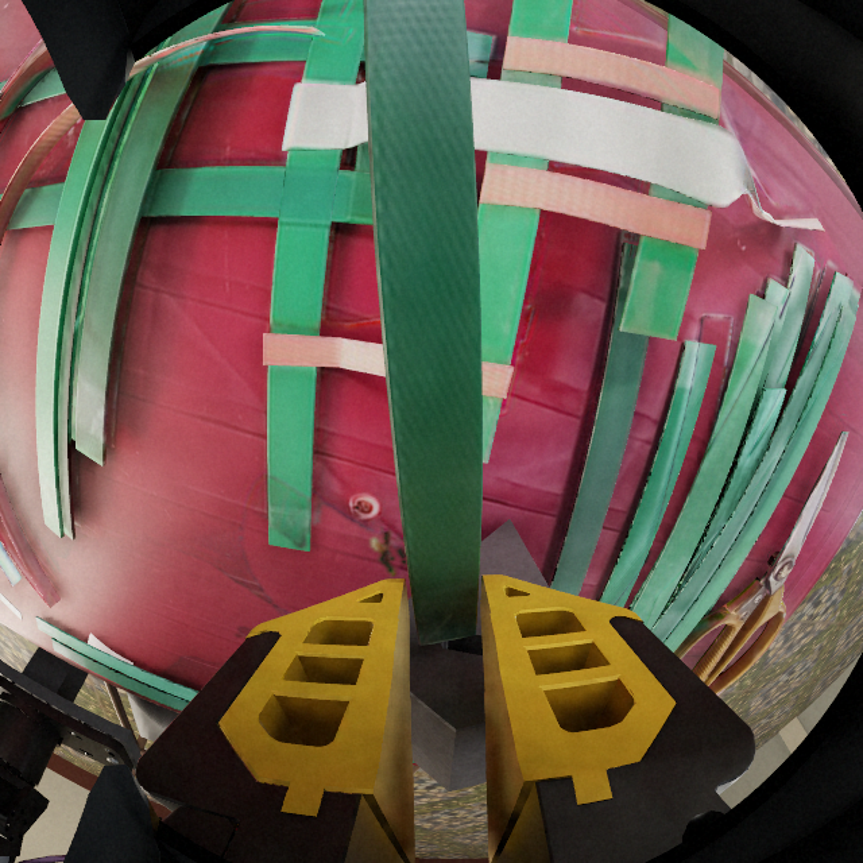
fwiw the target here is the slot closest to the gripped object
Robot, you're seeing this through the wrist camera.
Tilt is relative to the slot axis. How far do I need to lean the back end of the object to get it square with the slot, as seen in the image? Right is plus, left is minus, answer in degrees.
4°
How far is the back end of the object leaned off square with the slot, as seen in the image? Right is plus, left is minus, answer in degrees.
-4°
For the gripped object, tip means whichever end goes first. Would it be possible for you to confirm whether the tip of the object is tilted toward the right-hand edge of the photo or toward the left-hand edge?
It is tilted toward the right-hand edge.
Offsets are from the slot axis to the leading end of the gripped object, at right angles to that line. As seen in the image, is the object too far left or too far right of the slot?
Too far left
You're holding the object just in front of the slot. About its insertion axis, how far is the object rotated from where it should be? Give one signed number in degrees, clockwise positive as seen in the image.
-22°
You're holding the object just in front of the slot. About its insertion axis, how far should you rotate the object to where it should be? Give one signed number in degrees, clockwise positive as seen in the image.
+22°
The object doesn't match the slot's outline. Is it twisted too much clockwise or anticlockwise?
anticlockwise
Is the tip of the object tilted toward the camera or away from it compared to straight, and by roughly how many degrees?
Away from the camera, 5°
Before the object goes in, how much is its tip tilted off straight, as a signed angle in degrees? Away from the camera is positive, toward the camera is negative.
+5°
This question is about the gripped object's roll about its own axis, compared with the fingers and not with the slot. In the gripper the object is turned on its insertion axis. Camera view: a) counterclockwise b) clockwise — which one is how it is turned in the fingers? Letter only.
a
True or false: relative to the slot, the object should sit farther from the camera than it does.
True
